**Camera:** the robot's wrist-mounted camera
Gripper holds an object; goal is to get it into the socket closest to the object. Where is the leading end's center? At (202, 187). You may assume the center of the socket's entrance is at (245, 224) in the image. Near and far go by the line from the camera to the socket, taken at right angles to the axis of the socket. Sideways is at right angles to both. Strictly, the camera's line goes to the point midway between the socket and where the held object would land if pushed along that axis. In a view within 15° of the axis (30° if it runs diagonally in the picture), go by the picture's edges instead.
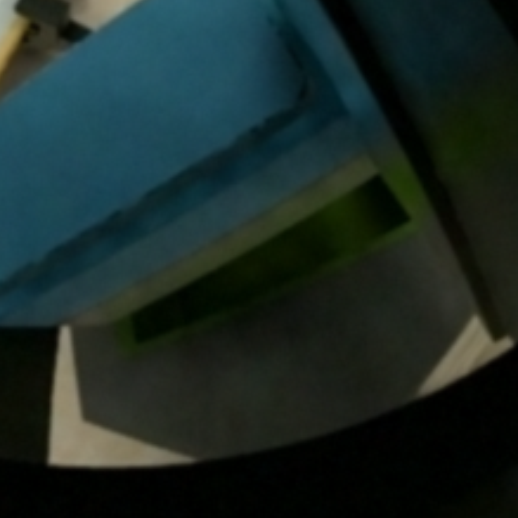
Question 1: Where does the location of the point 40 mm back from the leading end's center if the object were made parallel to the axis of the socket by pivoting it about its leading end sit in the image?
(76, 82)
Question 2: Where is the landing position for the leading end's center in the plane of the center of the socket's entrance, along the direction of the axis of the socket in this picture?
(231, 211)
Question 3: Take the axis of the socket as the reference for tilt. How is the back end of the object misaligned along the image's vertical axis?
Tilted down
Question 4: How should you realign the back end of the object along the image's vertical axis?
Tilt it up
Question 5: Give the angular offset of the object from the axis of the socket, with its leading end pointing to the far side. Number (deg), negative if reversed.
+14
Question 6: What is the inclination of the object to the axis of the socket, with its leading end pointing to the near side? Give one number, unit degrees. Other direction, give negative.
-14
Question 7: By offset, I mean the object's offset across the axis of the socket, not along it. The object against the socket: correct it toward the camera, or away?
toward the camera
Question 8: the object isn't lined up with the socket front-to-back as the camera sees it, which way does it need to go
forward, toward the camera
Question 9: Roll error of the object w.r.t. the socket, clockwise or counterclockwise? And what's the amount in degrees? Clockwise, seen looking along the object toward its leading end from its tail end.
Counterclockwise, 4°
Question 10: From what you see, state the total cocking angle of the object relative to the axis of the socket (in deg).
15°
